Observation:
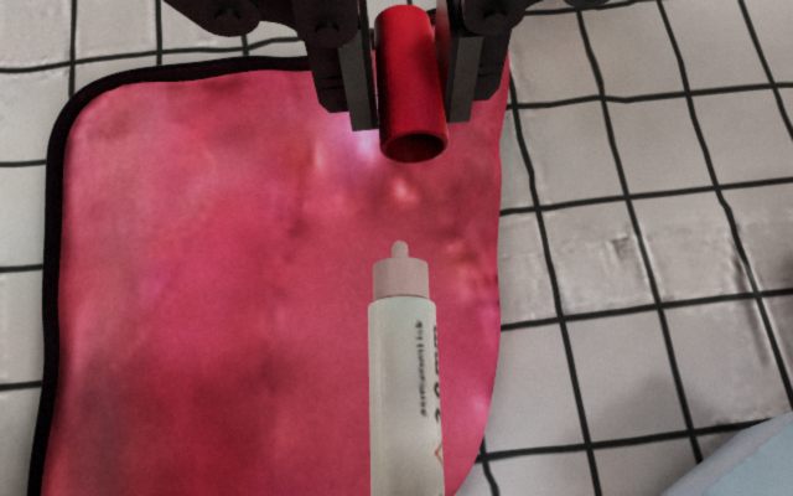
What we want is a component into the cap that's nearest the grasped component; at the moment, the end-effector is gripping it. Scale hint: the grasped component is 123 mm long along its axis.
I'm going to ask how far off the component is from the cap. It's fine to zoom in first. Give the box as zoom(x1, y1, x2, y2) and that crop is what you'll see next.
zoom(210, 26, 680, 496)
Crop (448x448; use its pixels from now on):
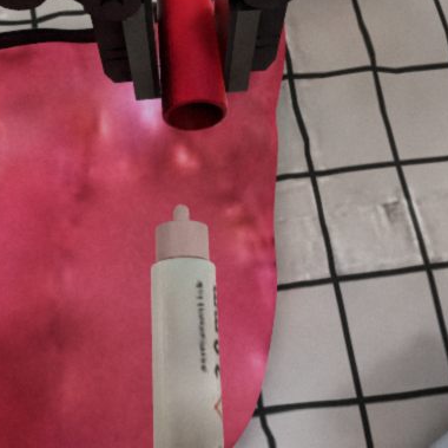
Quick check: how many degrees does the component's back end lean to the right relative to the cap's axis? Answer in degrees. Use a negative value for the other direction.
-3
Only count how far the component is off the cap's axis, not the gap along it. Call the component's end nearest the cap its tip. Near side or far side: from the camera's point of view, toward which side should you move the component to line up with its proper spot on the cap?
Near side
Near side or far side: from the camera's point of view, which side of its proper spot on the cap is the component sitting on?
Far side
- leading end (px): (180, 205)
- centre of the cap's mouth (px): (195, 116)
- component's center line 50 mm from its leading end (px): (188, 420)
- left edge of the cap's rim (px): (167, 119)
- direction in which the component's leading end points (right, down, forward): [-0.03, -0.94, 0.34]
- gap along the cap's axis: 21.4 mm
